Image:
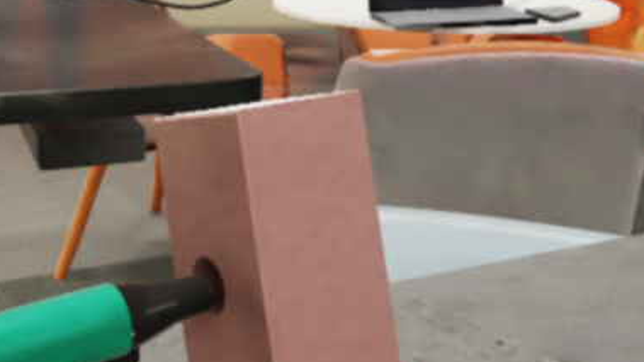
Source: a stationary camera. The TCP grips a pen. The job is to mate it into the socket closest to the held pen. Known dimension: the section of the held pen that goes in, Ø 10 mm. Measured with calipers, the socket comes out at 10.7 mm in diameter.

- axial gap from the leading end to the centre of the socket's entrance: 5 mm
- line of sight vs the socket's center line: 60°
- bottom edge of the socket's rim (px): (216, 316)
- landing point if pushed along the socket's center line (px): (232, 284)
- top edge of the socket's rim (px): (201, 257)
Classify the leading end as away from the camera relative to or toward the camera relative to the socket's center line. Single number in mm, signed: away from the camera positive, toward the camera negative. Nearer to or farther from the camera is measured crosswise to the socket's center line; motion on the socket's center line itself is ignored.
-8
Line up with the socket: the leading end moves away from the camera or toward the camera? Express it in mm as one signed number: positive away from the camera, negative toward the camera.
8
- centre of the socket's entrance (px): (208, 286)
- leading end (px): (206, 291)
